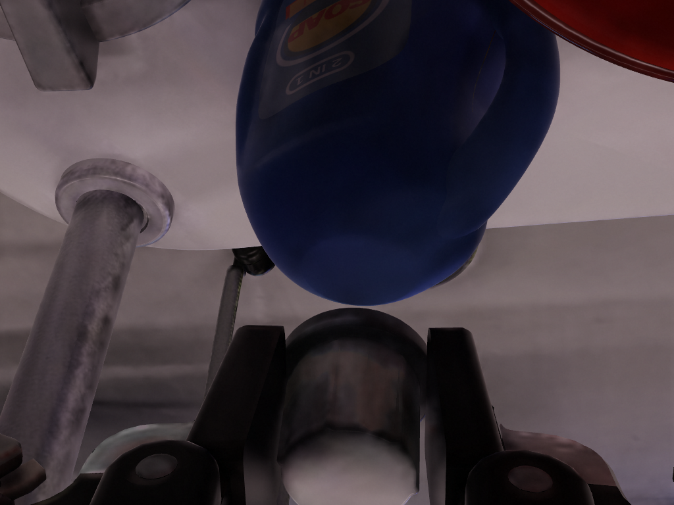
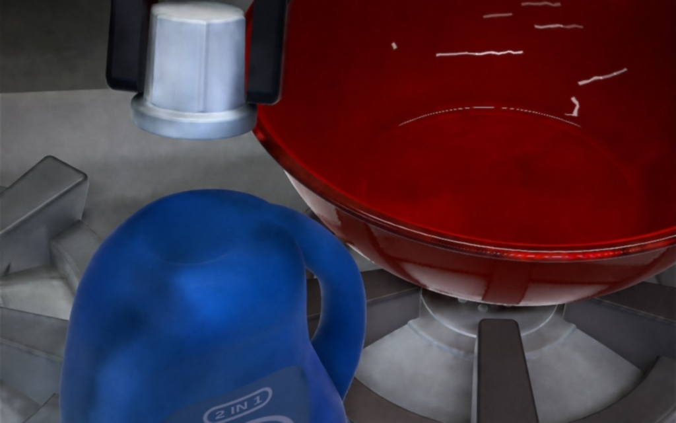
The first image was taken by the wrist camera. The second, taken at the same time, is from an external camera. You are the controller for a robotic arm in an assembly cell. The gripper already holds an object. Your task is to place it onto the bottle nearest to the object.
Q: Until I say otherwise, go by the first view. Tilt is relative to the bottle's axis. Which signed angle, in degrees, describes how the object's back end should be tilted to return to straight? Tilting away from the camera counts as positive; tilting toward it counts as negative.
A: +21°

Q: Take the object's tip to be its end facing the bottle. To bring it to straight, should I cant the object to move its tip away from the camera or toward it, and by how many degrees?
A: Tip toward the camera, 21°

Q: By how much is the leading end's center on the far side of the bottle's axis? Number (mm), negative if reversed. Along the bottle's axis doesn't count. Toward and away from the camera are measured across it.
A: -5.3

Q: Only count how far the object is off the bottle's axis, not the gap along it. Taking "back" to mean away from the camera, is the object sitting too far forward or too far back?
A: too far forward
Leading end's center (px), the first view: (355, 370)
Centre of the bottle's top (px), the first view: (361, 271)
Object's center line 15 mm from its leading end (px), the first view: (351, 434)
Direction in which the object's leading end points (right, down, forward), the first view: [0.07, -0.50, 0.86]
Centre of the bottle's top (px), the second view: (192, 226)
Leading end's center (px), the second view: (193, 122)
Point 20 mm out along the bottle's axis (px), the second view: (189, 155)
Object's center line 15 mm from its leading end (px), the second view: (196, 51)
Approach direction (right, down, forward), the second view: [-0.02, 0.75, 0.66]
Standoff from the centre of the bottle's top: 24.7 mm
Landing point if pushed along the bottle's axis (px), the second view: (198, 210)
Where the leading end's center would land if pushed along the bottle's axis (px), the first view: (363, 254)
